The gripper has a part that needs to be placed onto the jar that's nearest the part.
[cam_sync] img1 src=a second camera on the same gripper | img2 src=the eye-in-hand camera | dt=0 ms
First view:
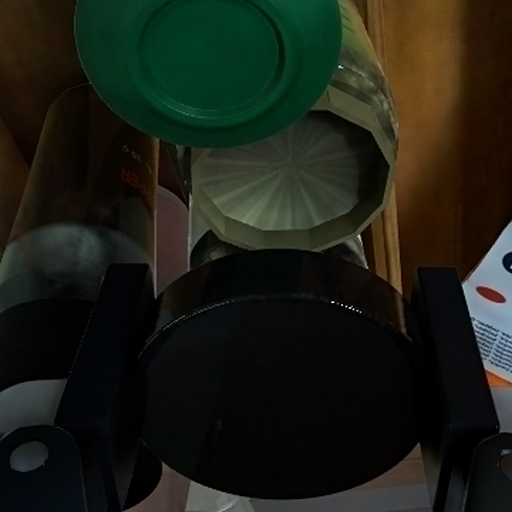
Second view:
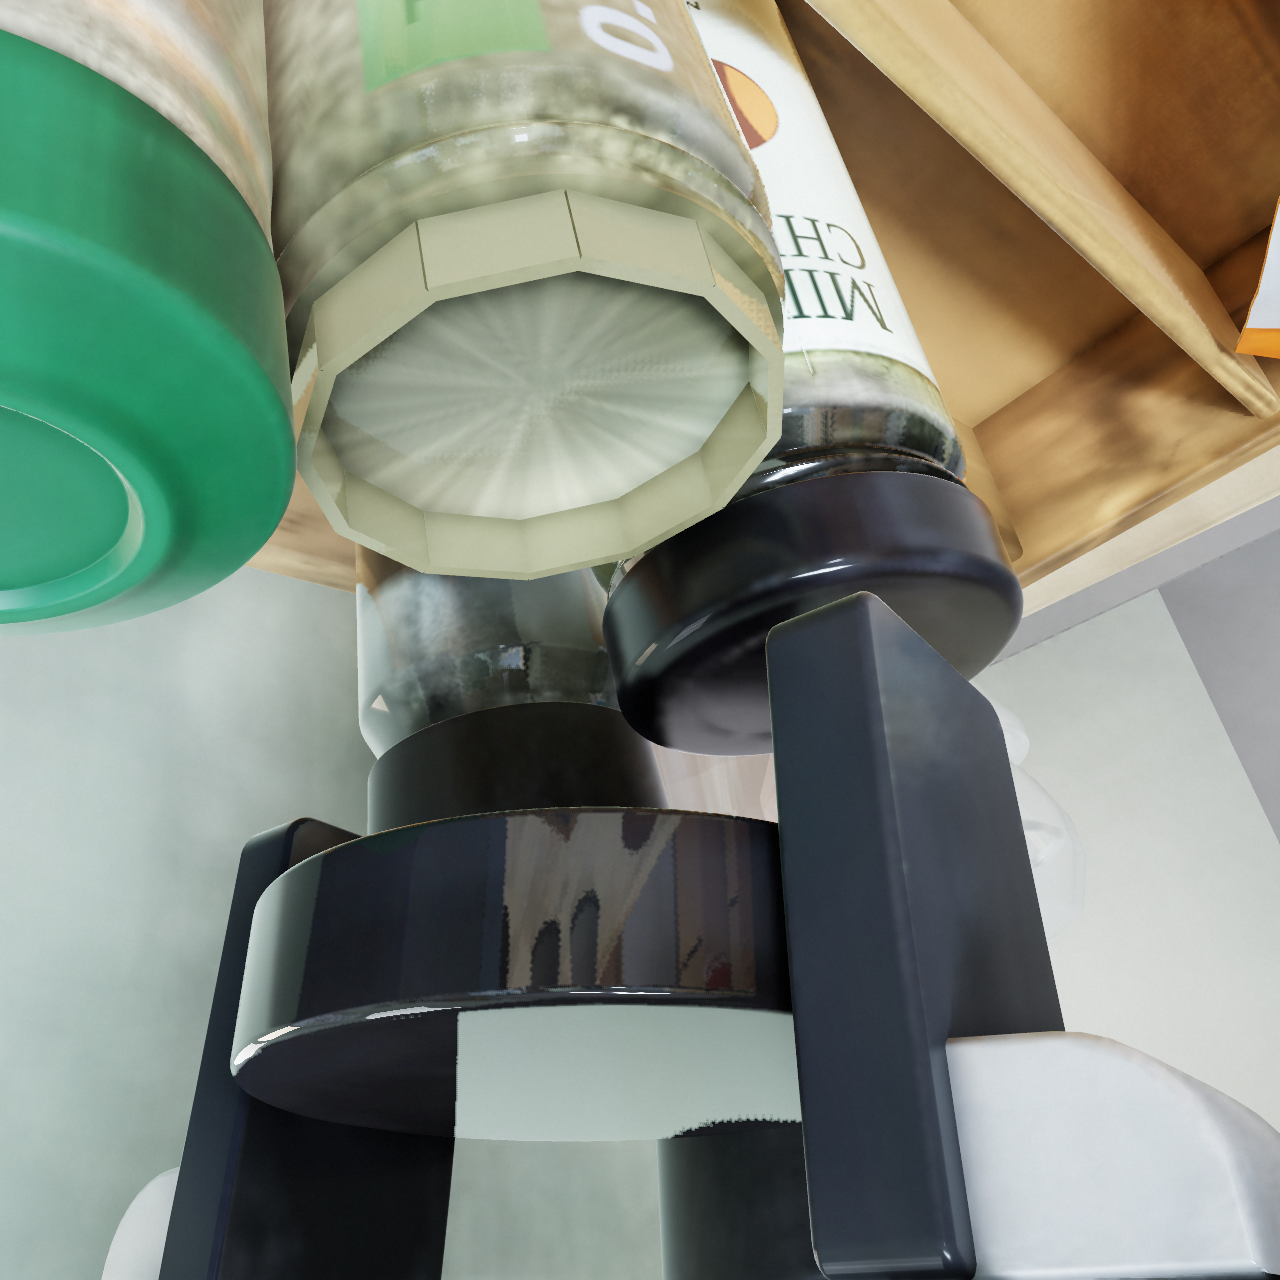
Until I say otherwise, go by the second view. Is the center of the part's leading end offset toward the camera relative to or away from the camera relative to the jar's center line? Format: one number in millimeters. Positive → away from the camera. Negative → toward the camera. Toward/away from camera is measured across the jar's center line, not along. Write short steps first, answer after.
The second view: leading end at [596, 935], jar at [550, 448]
The first view: leading end at [281, 360], jar at [293, 187]
Let g be the gap along the axis, d the offset away from the second view's camera, and s the offset to the right in the second view
s ≈ -3.6 mm
In the second view it looks 36.1 mm out along the axis: 0.79 g + 0.61 d + 0.01 s = 36.1
In the first view it looks -6.3 mm across the axis (right is positive): -0.68 d + 0.73 s = -6.3
Solving: g = 41.6 mm, d = 5.4 mm
Answer: 5.4
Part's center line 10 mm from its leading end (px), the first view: [280, 406]
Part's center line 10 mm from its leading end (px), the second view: [596, 1075]
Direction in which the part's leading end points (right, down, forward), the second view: [-0.02, -0.85, 0.53]
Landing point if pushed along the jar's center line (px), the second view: [517, 490]
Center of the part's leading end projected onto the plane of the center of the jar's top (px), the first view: [265, 196]
